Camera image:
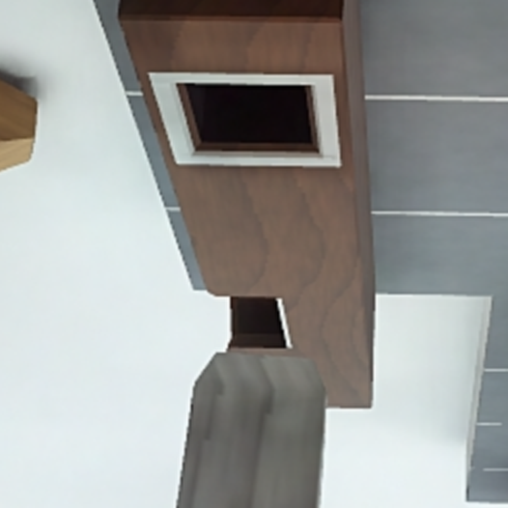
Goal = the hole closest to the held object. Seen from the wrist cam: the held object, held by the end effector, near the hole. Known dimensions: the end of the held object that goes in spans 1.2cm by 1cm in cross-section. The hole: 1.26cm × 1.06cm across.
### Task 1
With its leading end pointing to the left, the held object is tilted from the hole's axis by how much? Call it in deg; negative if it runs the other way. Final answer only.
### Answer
-2

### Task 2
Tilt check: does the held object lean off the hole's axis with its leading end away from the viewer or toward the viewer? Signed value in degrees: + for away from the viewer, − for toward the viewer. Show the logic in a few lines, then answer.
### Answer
If it were straight, the held object would be seen about 73° from end-on
It's seen about 62° from end-on
Its tail end leans 73 - 62 = 11° toward the viewer, so its leading end points away from the viewer
Answer: +11

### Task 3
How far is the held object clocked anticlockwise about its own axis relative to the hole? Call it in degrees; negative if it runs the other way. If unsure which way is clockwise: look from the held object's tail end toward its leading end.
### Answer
-3

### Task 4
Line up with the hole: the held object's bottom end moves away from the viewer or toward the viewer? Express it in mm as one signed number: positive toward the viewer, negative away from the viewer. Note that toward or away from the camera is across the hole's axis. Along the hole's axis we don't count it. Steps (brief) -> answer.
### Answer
Leading end at (265, 384), hole at (249, 122)
Gap along the axis ≈ 25.4 mm
Pushed straight in, it lands at (283, 100)
Its miss has a component of 24.3 px toward the viewer
Scale that way ≈ 5.16 px/mm
Offset = 24.3 / 5.16 = 4.7 mm
Answer: -4.7

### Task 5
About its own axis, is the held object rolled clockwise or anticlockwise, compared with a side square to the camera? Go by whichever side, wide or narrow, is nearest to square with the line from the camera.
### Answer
Anticlockwise

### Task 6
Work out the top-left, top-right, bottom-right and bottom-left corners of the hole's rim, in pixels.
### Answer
(176, 85), (309, 87), (317, 155), (195, 153)

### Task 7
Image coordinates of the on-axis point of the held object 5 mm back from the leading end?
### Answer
(259, 443)

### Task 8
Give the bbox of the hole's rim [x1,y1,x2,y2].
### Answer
[176, 85, 317, 155]

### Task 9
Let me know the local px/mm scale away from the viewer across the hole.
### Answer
5.0

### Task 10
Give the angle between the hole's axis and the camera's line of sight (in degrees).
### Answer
63 deg

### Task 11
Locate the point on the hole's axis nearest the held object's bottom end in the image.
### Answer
(228, 400)
